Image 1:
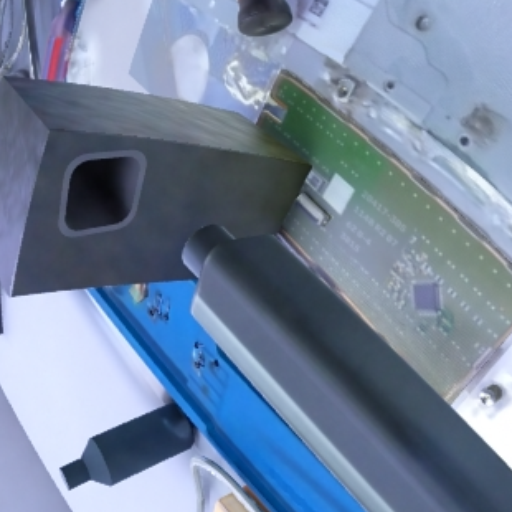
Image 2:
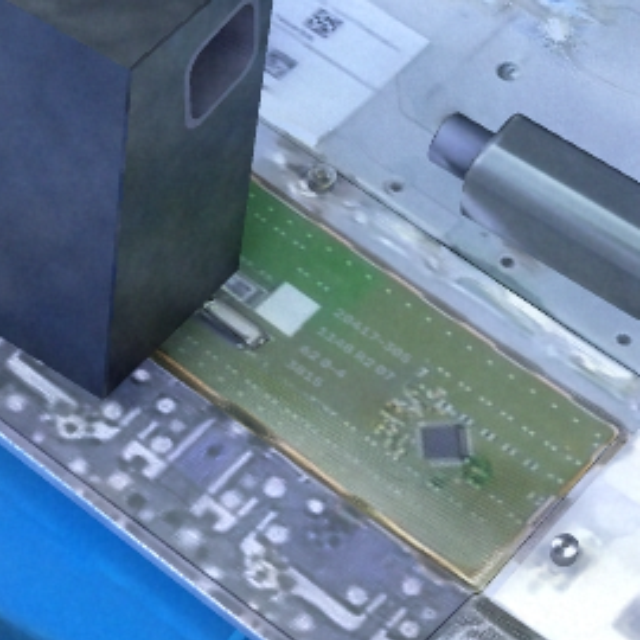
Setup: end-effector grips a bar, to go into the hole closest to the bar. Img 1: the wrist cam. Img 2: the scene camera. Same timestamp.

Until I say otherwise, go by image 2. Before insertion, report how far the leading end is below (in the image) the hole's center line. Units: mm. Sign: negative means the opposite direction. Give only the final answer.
-7.1
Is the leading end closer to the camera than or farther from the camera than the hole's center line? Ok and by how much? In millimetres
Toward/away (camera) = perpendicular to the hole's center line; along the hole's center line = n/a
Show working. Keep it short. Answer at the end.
Image 2: leading end at (443, 135), hole at (222, 61)
Image 1: leading end at (203, 245), hole at (102, 193)
Let g be the gap along the axis, d the offset away from image 2's camera, and s the offset downward in image 2
s ≈ -7.1 mm
In image 2 it looks 39.3 mm out along the axis: 0.92 g + 0.38 d = 39.3
In image 1 it looks 7.8 mm across the axis (right is positive): 0.99 d - 0.15 s = 7.8
Solving: g = 39.9 mm, d = 6.8 mm
Final answer: 6.8 mm farther
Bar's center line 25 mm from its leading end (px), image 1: (286, 330)
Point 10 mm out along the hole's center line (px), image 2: (268, 87)
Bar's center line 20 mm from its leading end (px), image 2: (541, 193)
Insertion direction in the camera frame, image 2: [-0.78, -0.49, 0.38]
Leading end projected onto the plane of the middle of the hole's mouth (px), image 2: (255, 32)
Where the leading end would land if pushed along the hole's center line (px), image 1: (115, 156)
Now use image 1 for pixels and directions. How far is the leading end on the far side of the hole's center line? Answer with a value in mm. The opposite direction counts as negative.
-5.7
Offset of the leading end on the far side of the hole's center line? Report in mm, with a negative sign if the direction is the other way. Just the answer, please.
-5.7
